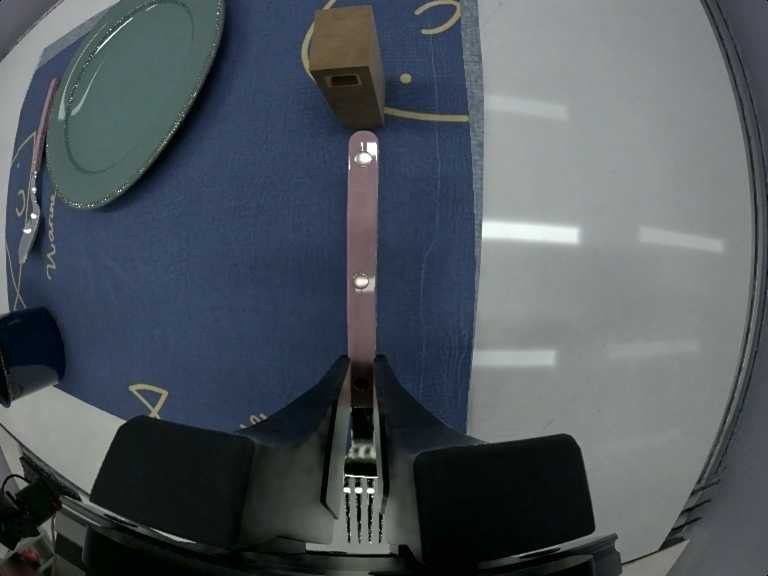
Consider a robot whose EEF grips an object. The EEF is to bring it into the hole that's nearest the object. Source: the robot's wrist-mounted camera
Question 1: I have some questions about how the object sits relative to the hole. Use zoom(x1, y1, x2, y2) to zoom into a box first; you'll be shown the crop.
zoom(270, 30, 490, 250)
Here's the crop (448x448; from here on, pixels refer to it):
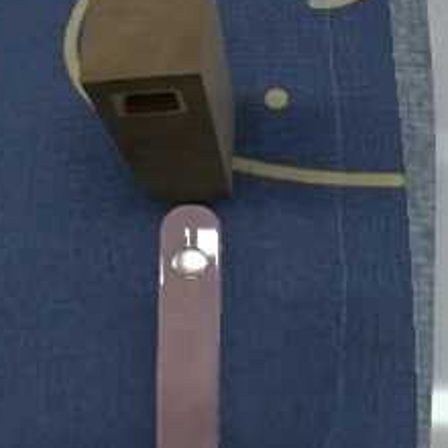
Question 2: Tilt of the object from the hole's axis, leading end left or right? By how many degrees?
left, 0.6°
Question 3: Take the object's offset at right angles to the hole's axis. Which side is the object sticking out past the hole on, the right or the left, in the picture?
right
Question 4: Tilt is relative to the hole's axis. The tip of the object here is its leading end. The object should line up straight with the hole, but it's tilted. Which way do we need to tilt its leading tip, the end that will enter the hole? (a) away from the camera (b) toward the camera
a
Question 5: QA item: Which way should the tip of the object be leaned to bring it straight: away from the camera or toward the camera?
The tip should be leaned 7.1° away from the camera.
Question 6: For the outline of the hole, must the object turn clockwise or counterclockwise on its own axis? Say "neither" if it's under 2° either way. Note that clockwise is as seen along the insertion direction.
counterclockwise
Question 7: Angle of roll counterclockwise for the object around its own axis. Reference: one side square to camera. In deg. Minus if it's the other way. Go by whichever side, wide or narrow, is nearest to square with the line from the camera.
3.2
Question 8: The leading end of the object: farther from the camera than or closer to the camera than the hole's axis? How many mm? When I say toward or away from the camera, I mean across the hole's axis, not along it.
closer, 3.3 mm
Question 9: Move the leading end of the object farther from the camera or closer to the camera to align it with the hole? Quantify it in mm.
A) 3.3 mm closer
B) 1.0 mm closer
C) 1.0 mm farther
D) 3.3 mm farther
D
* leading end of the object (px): [192, 208]
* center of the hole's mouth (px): [148, 103]
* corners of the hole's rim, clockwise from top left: [114, 96], [174, 91], [181, 111], [124, 115]
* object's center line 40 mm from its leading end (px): [188, 413]
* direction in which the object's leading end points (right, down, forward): [0.02, -0.97, -0.23]
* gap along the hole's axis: 25.3 mm
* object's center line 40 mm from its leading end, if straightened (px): [187, 414]
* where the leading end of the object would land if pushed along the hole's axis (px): [196, 97]
